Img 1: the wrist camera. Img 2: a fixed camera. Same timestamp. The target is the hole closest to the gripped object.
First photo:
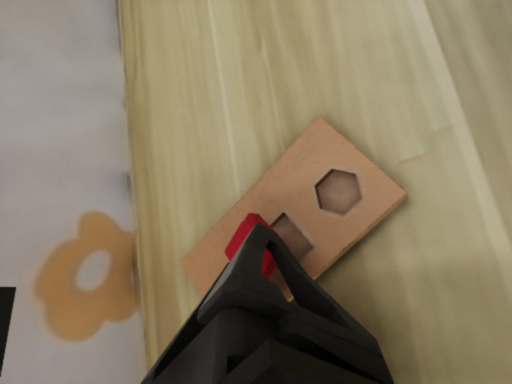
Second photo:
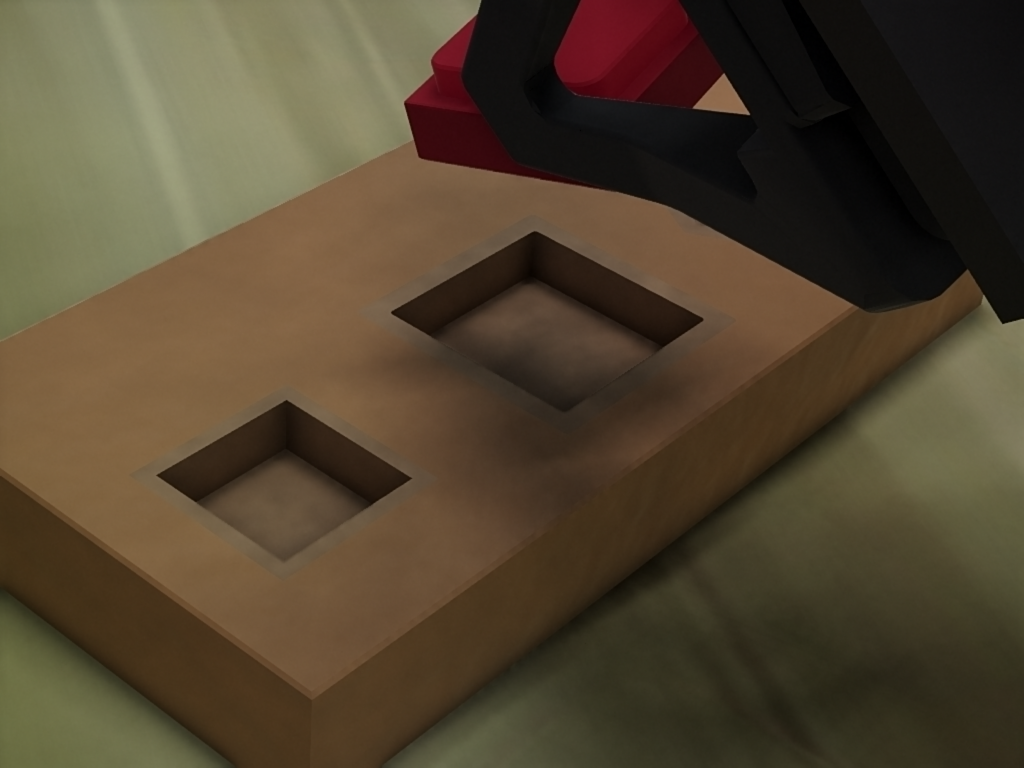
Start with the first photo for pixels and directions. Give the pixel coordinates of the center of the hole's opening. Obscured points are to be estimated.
(282, 244)
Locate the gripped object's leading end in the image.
(260, 250)
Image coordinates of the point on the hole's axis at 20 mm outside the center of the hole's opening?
(270, 244)
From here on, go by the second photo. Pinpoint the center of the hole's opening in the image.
(548, 316)
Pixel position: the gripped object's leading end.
(576, 115)
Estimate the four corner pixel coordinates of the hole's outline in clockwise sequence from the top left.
(389, 312), (535, 230), (705, 319), (564, 413)
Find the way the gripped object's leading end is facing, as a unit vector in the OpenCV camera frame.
[0.20, 0.77, 0.60]
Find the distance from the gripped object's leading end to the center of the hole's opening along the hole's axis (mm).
35.3 mm
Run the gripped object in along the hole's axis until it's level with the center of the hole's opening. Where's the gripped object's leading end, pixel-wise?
(552, 327)
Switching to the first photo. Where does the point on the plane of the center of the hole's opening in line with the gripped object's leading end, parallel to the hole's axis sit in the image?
(282, 248)
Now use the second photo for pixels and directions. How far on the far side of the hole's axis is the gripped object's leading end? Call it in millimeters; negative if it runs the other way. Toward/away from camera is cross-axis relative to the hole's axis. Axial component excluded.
-2.9
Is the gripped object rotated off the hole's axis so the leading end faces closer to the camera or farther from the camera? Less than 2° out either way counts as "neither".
Farther
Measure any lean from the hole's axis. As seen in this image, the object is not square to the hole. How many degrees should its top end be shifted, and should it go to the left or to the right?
16.1 degrees, to the right
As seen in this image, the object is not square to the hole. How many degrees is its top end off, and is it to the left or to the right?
16.1 degrees, to the left
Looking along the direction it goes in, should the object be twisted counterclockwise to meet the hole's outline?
No.
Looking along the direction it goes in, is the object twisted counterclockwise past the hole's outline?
Yes.
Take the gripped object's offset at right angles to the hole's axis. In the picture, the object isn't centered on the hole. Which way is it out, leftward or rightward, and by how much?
Rightward, 0.8 mm
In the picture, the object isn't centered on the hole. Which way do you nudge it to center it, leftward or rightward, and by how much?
Leftward, 0.8 mm
